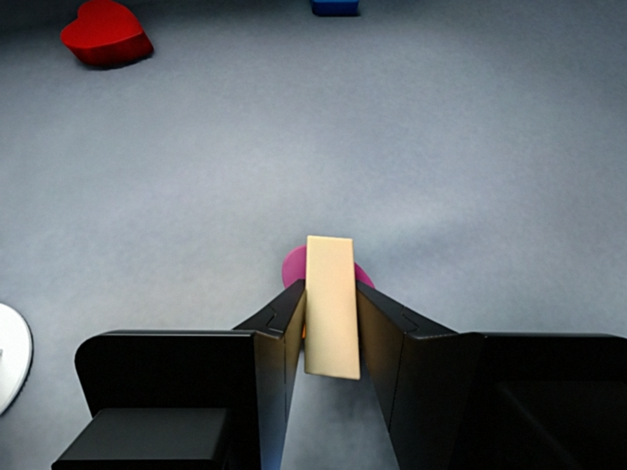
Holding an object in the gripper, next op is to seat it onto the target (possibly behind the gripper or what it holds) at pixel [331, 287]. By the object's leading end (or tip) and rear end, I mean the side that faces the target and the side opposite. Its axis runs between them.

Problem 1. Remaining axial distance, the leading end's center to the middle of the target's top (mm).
Can't tell exactly from nearly end-on: probably 0 to 7 mm. A look from the side would settle it.
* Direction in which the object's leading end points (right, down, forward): [-0.04, 0.27, 0.96]
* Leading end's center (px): (326, 300)
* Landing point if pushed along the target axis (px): (326, 300)
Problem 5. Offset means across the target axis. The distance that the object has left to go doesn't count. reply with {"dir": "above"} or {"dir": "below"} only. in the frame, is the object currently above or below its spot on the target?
{"dir": "below"}
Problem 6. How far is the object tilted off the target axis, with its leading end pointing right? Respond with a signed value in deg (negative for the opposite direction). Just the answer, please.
+1
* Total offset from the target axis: 7.2 mm
